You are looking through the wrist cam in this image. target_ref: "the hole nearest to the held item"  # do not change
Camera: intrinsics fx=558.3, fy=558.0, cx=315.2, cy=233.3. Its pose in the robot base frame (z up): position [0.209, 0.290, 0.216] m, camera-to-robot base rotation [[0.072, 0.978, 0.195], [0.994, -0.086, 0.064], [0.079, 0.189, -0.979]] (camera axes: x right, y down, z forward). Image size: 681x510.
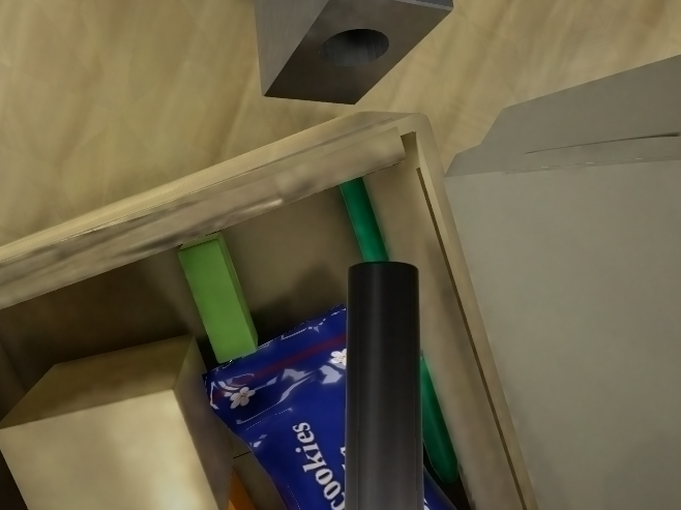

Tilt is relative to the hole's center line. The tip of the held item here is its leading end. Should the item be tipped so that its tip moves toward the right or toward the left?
Its tip should move toward the left.

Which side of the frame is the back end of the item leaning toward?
Left

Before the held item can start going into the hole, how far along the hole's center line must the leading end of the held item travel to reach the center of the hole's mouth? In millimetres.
52.2 mm

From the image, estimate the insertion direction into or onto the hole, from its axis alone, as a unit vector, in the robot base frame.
[-0.92, 0.00, -0.39]

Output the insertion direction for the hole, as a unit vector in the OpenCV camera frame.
[-0.10, -0.97, 0.20]

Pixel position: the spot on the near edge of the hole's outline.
[351, 29]

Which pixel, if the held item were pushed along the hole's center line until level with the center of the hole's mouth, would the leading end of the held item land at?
[355, 44]

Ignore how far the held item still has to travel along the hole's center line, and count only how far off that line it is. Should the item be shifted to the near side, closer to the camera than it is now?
No

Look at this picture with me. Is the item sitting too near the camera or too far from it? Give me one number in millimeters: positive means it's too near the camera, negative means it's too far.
+2.0 mm

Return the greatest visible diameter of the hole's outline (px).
71 px

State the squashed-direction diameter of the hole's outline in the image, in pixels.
36 px

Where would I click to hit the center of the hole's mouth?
[354, 48]

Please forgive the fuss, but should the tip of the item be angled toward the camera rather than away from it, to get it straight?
Yes

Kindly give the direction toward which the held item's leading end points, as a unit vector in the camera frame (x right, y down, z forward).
[0.03, -0.96, 0.26]

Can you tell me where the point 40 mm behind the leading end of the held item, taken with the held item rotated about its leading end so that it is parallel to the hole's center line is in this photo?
[407, 468]

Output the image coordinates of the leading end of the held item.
[382, 267]

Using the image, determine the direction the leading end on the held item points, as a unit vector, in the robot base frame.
[-0.89, 0.13, -0.44]

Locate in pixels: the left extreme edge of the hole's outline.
[319, 54]

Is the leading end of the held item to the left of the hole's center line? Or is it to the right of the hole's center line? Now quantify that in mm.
Right, 0.3 mm

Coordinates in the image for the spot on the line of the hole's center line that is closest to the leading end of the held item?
[381, 269]
